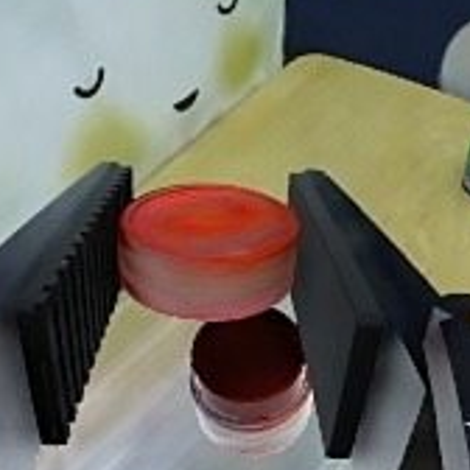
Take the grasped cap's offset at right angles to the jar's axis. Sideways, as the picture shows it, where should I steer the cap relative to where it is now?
Further right
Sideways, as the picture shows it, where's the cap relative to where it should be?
Too far left
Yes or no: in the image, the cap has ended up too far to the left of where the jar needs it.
Yes
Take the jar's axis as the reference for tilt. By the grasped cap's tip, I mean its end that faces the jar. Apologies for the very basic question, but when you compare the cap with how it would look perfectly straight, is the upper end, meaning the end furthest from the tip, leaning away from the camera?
Yes
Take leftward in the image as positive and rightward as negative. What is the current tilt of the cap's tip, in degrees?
9.9°
